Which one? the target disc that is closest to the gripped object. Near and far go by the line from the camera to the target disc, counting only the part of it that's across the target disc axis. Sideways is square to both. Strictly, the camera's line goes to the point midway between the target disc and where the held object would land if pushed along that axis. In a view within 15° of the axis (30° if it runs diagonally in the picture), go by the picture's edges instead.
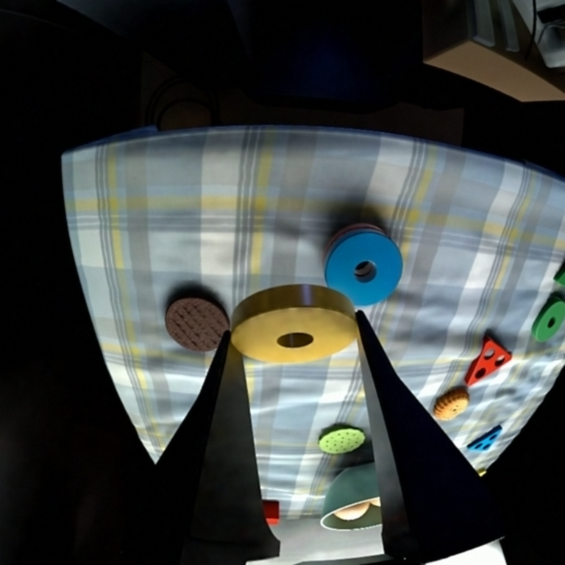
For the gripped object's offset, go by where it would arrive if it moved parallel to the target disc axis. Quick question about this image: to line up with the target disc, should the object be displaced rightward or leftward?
It should be displaced rightward.
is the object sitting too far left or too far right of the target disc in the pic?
too far left
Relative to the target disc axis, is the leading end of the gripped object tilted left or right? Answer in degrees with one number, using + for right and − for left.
8.8
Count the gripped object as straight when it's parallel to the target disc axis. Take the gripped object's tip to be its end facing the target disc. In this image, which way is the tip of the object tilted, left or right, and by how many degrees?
Right, 8.8 degrees
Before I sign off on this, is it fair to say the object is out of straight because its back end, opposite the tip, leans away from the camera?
Yes
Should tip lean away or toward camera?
away
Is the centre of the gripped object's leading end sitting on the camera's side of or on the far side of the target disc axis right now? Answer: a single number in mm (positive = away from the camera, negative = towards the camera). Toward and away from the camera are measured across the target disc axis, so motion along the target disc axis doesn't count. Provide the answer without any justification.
-20
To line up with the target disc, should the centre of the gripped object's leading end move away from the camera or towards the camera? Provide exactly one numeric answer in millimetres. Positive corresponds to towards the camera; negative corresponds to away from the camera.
-20
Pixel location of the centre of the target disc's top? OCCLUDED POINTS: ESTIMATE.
[365, 271]
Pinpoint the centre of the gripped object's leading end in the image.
[293, 319]
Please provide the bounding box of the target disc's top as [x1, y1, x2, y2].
[325, 232, 403, 307]
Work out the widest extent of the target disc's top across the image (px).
81
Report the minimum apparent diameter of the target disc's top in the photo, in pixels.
72
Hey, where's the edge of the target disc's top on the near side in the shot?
[352, 234]
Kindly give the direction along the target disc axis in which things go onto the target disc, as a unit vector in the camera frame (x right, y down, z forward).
[-0.01, -0.43, 0.90]
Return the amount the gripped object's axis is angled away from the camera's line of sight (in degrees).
61.0
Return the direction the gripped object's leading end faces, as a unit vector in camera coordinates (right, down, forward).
[-0.05, -0.80, 0.59]
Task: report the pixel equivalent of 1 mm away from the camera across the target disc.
1.6
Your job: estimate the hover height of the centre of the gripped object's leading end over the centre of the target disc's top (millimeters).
52
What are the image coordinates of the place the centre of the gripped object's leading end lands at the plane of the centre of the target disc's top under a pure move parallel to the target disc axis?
[288, 265]
